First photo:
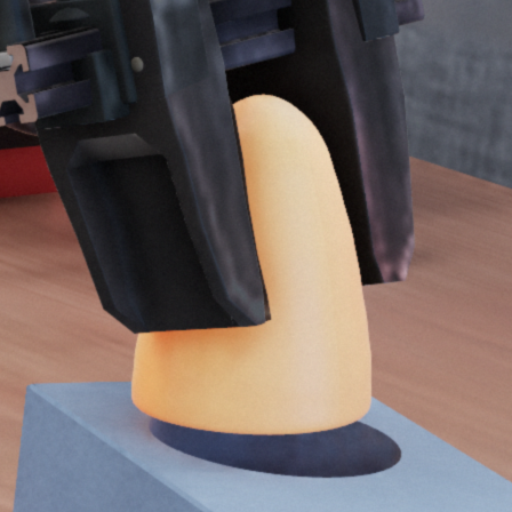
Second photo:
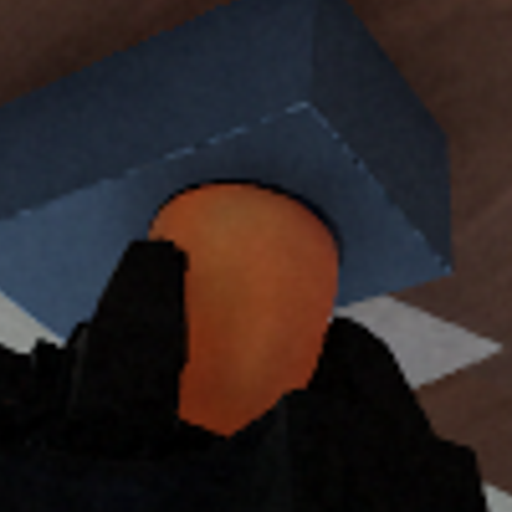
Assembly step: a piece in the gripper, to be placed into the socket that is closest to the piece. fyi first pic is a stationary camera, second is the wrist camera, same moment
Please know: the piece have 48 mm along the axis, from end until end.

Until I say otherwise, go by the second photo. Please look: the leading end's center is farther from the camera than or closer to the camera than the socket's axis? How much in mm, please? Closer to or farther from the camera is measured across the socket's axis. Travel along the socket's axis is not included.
closer, 4 mm
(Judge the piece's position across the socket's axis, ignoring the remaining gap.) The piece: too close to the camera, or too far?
Too close
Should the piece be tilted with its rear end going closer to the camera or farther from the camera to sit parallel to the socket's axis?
farther
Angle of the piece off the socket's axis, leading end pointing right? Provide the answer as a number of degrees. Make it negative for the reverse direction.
1
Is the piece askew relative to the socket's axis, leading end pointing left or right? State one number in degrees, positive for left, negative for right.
-1
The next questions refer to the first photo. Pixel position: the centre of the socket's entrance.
[275, 437]
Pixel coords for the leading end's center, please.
[251, 405]
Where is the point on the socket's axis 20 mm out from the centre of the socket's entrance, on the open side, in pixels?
[291, 311]
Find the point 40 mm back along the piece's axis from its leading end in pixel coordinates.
[260, 146]
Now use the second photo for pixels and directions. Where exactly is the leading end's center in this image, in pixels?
[242, 249]
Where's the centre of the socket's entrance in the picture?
[246, 243]
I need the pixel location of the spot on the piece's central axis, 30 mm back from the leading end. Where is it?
[225, 380]
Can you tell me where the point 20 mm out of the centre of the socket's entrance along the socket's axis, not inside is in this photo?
[236, 330]
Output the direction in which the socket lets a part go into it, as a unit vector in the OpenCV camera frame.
[0.08, -0.68, 0.73]
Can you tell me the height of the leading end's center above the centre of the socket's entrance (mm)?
5 mm
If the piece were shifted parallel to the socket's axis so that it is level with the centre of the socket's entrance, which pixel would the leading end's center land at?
[244, 230]
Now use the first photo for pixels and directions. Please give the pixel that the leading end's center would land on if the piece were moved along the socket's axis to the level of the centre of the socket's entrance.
[247, 434]
